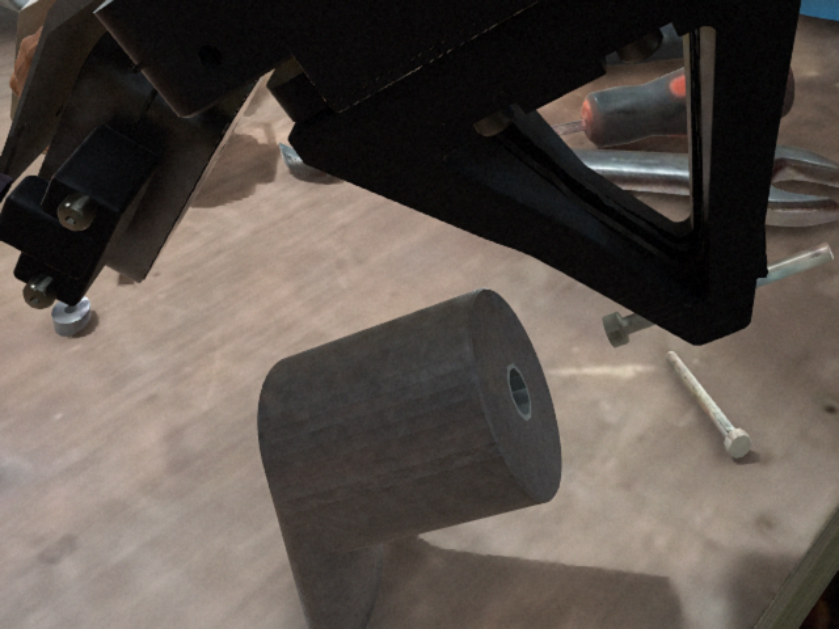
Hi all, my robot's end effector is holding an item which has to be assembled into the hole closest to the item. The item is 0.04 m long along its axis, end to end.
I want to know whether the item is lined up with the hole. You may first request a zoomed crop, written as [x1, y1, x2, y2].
[480, 210, 740, 470]
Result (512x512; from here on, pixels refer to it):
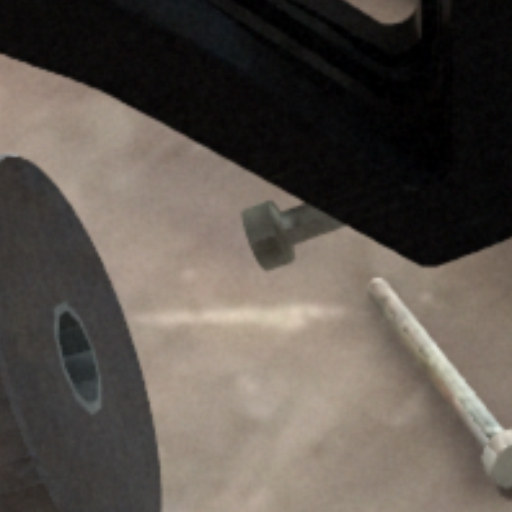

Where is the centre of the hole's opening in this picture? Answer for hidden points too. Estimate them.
(78, 357)

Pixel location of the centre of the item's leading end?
(253, 240)

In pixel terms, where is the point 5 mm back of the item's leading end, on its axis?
(303, 222)

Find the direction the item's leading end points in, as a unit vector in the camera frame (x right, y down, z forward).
[-0.86, 0.35, 0.37]

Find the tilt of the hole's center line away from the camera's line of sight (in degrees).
72.9 degrees

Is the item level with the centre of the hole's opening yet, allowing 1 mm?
no

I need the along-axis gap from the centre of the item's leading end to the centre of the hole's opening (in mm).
21 mm

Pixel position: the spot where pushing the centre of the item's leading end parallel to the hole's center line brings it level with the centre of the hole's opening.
(52, 304)

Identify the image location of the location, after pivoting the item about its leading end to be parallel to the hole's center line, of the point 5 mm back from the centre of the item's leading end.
(304, 224)

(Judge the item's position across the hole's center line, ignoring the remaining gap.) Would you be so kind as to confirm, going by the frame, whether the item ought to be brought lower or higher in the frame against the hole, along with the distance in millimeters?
Lower, 6 mm

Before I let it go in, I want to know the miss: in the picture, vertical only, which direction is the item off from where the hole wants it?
Up
